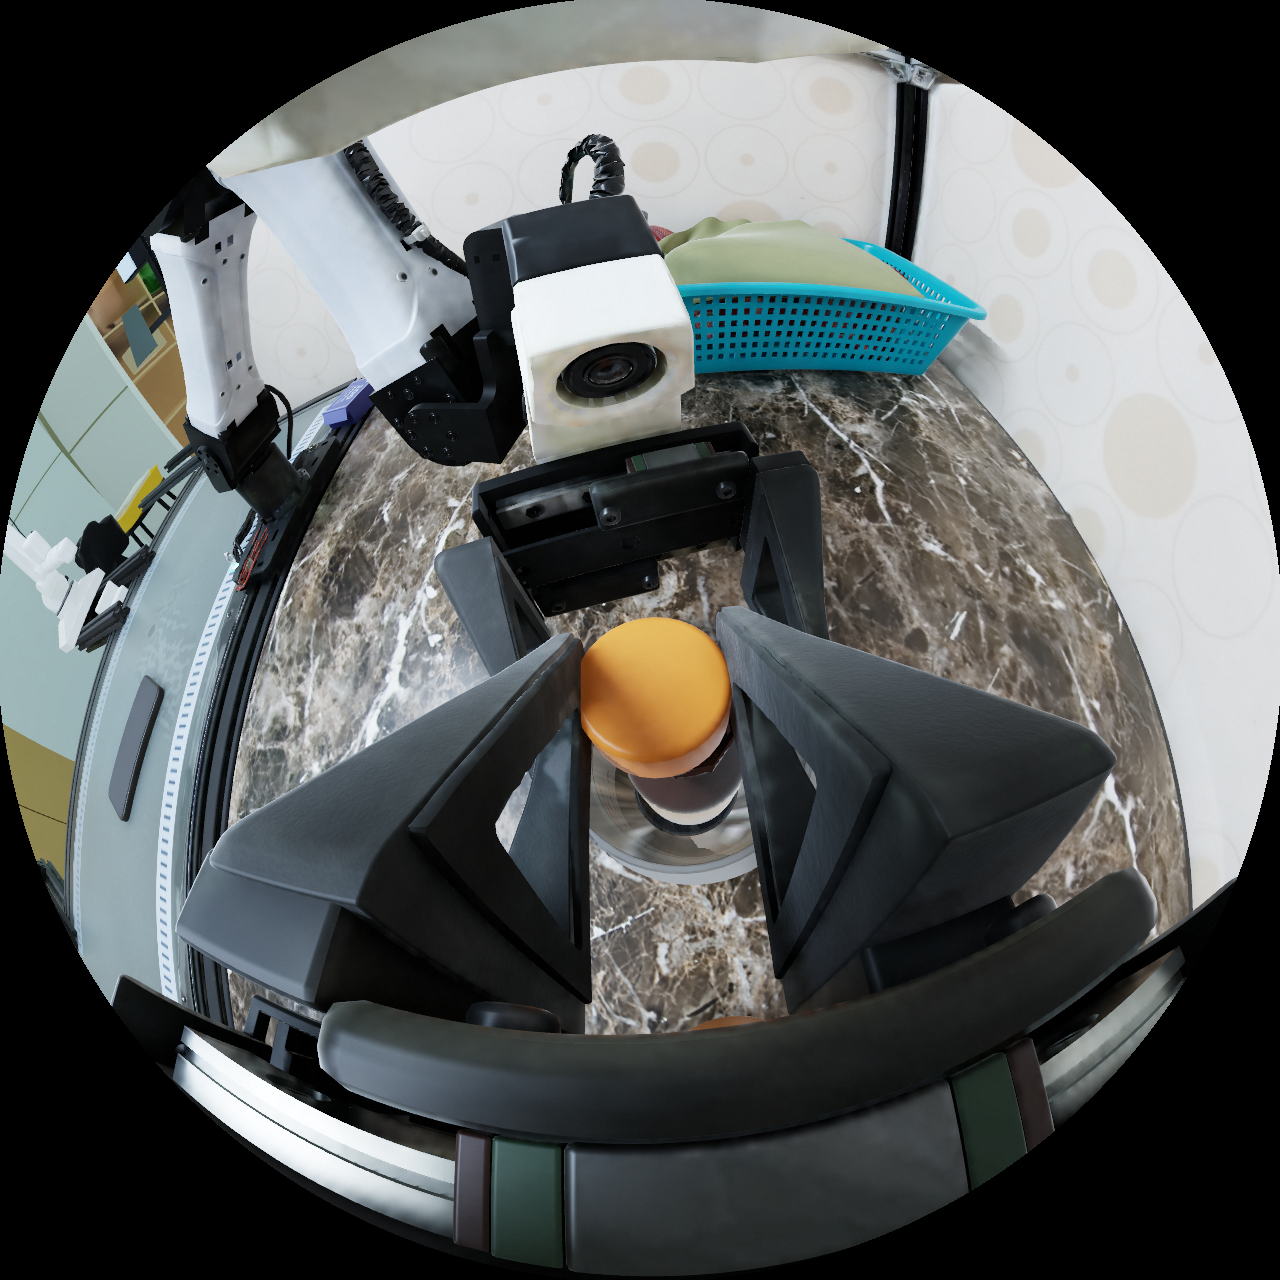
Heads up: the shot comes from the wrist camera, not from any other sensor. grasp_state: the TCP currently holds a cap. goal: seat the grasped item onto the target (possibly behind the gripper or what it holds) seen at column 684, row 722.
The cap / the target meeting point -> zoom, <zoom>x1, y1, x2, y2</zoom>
<zoom>520, 590, 760, 830</zoom>
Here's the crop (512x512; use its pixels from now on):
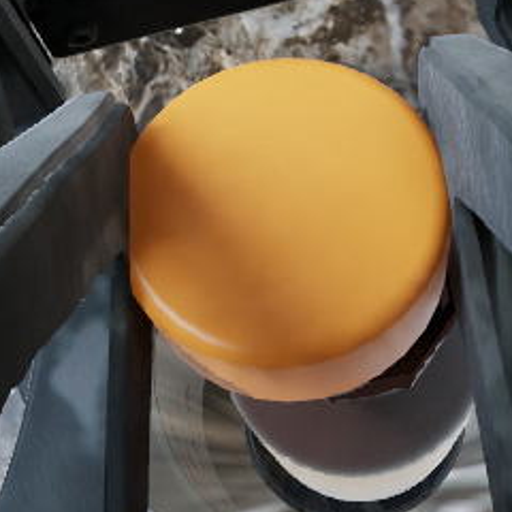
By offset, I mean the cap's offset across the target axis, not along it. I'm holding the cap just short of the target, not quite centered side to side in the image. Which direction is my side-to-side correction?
Rightward.
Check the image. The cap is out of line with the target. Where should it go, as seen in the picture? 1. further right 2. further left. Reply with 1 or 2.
1
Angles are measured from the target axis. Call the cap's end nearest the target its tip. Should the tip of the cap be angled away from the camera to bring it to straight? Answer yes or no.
yes
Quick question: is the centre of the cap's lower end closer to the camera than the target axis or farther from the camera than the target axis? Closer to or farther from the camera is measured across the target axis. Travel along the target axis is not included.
closer
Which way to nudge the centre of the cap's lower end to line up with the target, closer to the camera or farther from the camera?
farther
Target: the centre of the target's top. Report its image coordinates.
[350, 281]
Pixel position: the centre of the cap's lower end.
[292, 252]
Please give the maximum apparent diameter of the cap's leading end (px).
305 px
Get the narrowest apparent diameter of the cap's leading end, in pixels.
278 px
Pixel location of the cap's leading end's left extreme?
[142, 275]
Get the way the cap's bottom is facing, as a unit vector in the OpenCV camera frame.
[0.14, 0.52, 0.84]
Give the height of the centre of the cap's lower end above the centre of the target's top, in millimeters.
16.5 mm
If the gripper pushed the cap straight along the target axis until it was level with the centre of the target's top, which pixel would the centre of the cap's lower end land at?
[303, 295]
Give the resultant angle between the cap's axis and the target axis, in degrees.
4.1°
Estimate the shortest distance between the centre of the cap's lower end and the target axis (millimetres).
6.1 mm
